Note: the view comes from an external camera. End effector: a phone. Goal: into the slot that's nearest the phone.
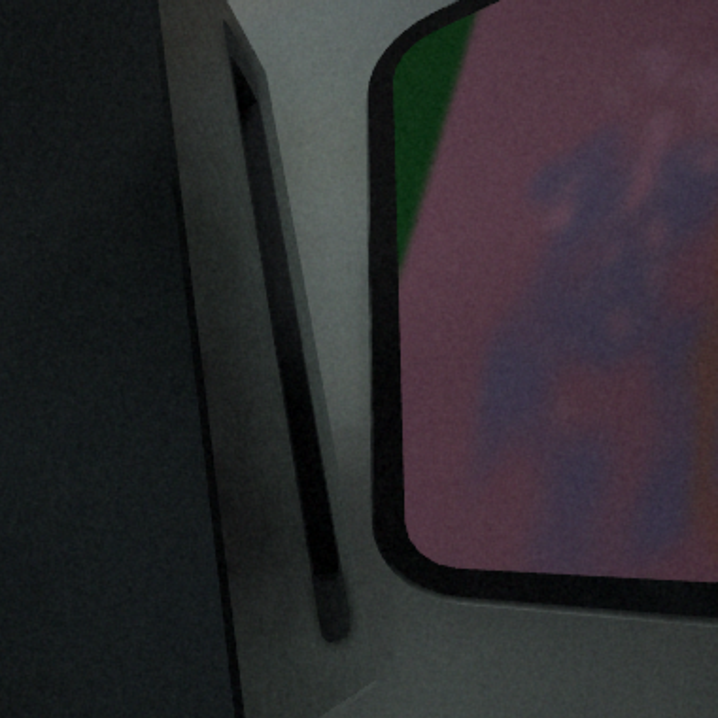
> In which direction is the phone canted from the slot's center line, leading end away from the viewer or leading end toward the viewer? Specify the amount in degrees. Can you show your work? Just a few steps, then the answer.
If it were straight, the phone would be seen about 83° from end-on
It's seen about 79° from end-on
Its tail end leans 83 - 79 = 4° toward the viewer, so its leading end points away from the viewer
Answer: 4 degrees away

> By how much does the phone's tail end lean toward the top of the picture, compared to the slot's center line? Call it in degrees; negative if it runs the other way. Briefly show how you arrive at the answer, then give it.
Leading end at [373, 303]
20 mm back along its center line: [559, 263]
If it were straight, that would be at [554, 240]
The difference has a component of 22.5 px toward the bottom of the picture
At about 8.6 px/mm, that's 22.5 / 8.6 = 2.6 mm
Its tail end leans asin(2.6 / 20) = 7° that way, so its leading end points toward the top of the picture
Answer: -7

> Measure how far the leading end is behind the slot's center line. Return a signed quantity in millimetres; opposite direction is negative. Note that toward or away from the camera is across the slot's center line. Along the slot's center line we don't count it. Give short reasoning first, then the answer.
Leading end at [373, 303], slot at [281, 295]
Gap along the axis ≈ 10.7 mm
Pushed straight in, it lands at [297, 329]
Its miss has a component of 5.5 px away from the viewer
Scale that way ≈ 1.74 px/mm
Offset = 5.5 / 1.74 = 3.2 mm
Answer: 3.2

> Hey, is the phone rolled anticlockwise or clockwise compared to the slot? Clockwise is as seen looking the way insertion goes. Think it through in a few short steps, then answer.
Across its leading end, its midline runs from [370, 89] to [377, 563]
Matched to the slot, that would run from [367, 80] to [381, 564]
So it's rolled about 3° clockwise
Answer: Clockwise

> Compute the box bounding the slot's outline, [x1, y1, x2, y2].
[229, 51, 341, 581]

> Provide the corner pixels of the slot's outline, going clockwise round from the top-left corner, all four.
[229, 51], [258, 99], [341, 580], [315, 581]

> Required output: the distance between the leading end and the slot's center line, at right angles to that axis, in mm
6.4
